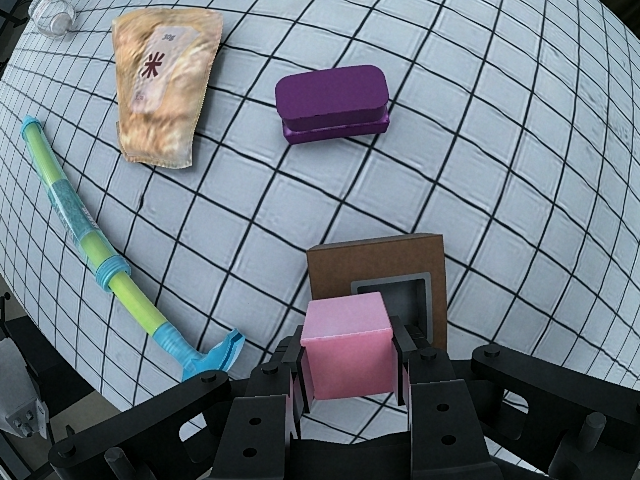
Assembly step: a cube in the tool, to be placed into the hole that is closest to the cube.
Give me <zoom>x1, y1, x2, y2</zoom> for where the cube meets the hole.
<zoom>210, 190, 450, 430</zoom>
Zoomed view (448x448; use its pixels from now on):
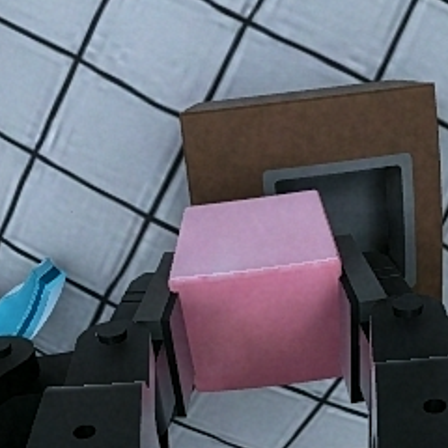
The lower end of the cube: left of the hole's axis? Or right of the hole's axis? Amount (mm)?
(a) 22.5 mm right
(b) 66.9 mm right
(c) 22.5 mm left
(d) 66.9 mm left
c
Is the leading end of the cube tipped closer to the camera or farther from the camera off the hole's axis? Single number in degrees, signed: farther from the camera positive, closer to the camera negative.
-11
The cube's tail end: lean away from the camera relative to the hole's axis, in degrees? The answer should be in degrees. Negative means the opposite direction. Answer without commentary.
+11
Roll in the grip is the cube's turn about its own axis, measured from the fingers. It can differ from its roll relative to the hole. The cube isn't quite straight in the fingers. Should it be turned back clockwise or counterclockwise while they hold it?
It should be turned back clockwise, 2 degrees.
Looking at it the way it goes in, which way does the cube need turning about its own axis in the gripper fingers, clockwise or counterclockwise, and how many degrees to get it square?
2° clockwise
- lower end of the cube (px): [259, 252]
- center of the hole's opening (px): [343, 232]
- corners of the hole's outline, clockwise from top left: [274, 180], [401, 164], [405, 279], [285, 295]
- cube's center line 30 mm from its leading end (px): [262, 327]
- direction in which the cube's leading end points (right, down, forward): [0.06, -0.24, 0.97]
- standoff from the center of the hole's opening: 6.1 mm
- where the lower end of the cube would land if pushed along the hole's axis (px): [259, 244]
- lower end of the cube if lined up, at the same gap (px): [347, 240]
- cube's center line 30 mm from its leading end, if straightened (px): [258, 304]
